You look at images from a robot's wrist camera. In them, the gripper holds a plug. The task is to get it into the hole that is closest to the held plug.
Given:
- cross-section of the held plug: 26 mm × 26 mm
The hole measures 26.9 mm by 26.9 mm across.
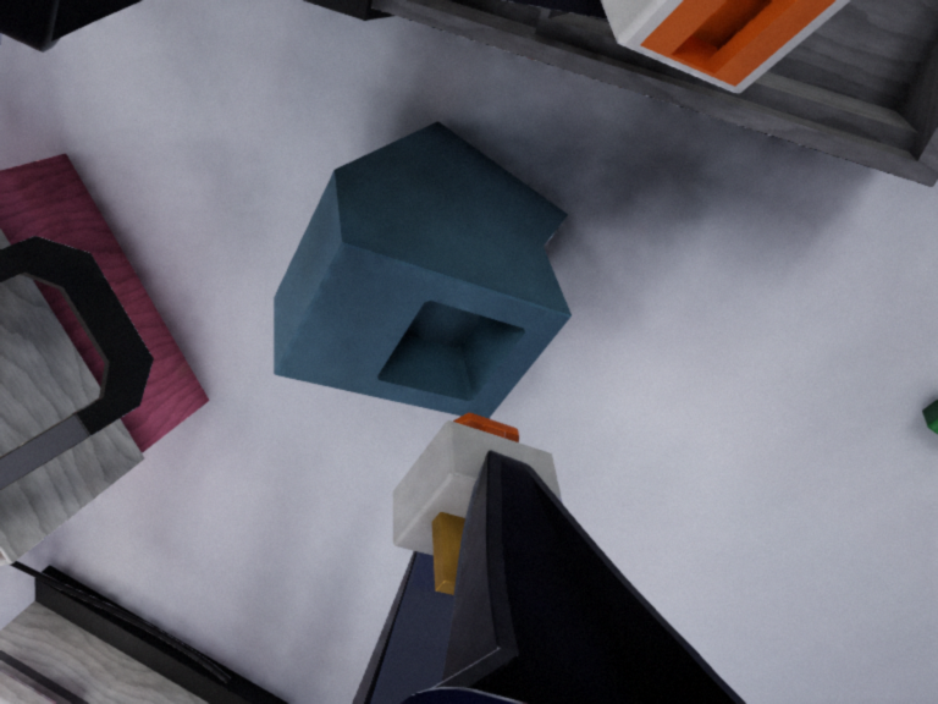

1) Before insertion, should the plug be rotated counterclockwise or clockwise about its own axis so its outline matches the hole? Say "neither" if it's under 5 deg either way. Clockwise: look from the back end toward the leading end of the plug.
neither
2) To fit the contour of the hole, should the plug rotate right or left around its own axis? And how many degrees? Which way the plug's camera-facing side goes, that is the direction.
0 deg
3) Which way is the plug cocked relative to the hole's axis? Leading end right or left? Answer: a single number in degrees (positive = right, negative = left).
5
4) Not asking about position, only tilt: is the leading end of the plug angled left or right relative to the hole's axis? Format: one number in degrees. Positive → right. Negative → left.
5
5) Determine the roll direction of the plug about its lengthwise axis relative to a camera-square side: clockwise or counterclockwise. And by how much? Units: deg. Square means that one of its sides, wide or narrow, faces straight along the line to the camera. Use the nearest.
33 deg clockwise
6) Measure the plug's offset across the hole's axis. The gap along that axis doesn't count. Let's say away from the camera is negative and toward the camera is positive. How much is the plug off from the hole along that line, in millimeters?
-6.7 mm
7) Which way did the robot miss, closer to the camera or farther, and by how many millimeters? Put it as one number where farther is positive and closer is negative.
+6.7 mm
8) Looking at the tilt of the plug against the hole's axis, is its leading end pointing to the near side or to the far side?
far side
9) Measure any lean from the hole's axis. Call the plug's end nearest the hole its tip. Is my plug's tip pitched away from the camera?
Yes.
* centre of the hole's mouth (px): x=450, y=354
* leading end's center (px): x=469, y=448
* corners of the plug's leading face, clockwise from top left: x=461, y=407, x=525, y=428, x=476, y=485, x=415, y=468
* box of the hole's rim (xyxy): [375, 299, 527, 401]
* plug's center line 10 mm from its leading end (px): x=473, y=484
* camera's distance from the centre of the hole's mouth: 17.4 cm
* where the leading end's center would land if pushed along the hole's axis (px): x=452, y=373
